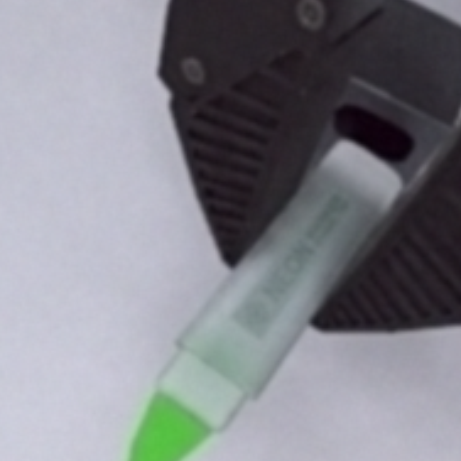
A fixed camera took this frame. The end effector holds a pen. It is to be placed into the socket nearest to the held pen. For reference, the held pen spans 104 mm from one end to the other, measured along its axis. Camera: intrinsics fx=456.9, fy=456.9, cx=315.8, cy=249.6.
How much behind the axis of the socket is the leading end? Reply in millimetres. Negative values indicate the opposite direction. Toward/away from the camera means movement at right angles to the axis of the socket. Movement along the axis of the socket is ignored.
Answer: 5.9

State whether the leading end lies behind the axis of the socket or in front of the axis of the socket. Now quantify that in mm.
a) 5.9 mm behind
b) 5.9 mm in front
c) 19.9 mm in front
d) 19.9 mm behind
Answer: a

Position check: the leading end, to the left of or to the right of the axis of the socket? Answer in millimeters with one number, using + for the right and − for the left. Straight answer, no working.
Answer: 3.1
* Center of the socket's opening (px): (373, 134)
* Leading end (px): (369, 166)
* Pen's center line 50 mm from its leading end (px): (274, 292)
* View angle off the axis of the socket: 49°
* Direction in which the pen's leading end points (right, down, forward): [0.54, -0.73, 0.41]
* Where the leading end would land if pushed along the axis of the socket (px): (376, 150)
